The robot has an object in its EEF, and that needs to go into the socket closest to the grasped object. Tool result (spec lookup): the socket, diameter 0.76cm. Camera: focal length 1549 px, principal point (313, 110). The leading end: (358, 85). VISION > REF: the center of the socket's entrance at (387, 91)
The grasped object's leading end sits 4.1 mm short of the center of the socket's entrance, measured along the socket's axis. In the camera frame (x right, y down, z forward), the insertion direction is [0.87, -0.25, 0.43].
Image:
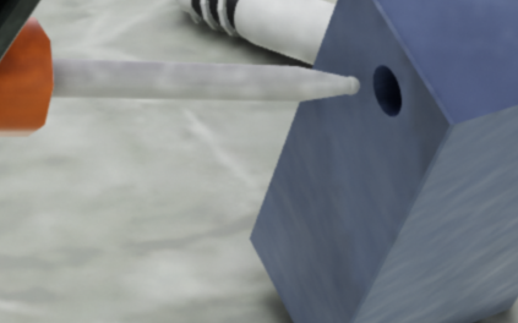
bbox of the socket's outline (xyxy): [373, 65, 401, 116]
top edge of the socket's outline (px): (379, 65)
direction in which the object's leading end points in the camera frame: [0.86, 0.01, 0.51]
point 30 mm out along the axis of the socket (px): (198, 145)
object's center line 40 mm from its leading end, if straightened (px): (96, 159)
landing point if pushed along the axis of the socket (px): (383, 78)
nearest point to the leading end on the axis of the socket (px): (362, 98)
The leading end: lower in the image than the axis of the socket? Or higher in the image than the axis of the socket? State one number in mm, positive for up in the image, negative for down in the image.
1.8
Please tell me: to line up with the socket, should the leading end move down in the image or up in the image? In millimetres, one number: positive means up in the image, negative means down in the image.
-1.8
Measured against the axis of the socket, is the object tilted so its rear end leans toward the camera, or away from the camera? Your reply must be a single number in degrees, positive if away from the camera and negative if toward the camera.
-6
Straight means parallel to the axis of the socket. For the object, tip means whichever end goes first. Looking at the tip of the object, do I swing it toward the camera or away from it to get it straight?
Toward
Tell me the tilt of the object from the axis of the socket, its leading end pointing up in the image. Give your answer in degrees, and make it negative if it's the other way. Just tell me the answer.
-14
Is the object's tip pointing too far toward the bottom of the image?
Yes
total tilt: 16 degrees
